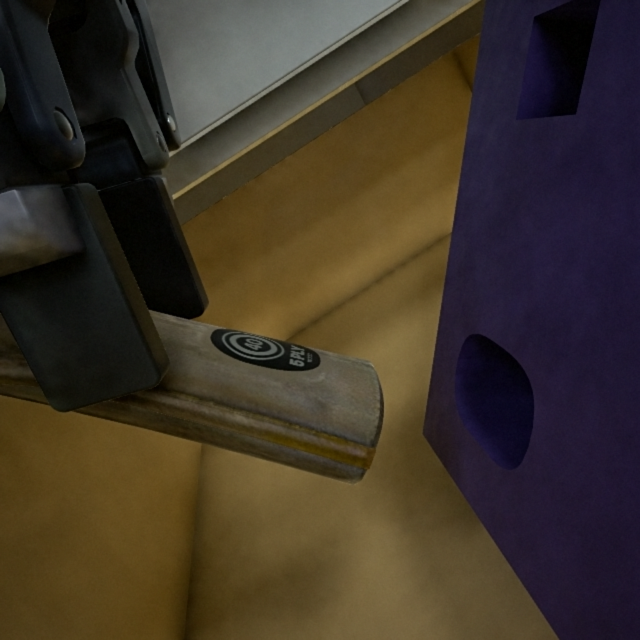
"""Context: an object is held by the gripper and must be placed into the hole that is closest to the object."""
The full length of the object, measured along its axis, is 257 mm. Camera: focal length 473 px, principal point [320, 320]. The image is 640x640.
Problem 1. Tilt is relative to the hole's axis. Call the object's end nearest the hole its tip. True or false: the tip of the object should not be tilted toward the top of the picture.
False
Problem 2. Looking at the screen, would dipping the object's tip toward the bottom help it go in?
No
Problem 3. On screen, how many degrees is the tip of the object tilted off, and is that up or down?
17°, down
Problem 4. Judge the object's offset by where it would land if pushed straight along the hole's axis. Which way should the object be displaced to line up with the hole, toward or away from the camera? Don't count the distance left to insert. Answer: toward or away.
toward
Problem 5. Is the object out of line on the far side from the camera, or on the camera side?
On the far side from the camera, 2.3 mm.
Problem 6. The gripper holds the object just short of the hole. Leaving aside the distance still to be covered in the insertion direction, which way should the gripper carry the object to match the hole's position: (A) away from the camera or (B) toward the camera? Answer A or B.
B
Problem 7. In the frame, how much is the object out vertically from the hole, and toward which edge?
4.2 mm, toward the bottom edge
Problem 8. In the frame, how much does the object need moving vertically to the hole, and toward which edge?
4.2 mm, toward the top edge
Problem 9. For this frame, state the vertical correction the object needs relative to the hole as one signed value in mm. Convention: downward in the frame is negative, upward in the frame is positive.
+4.2 mm
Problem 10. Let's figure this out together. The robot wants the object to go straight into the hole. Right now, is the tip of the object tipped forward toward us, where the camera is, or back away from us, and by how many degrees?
Forward toward us, 2 degrees.
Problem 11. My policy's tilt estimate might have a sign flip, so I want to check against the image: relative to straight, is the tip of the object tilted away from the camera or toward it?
The tip is tilted toward the camera.
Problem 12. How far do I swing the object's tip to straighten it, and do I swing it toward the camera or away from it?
2°, away from the camera
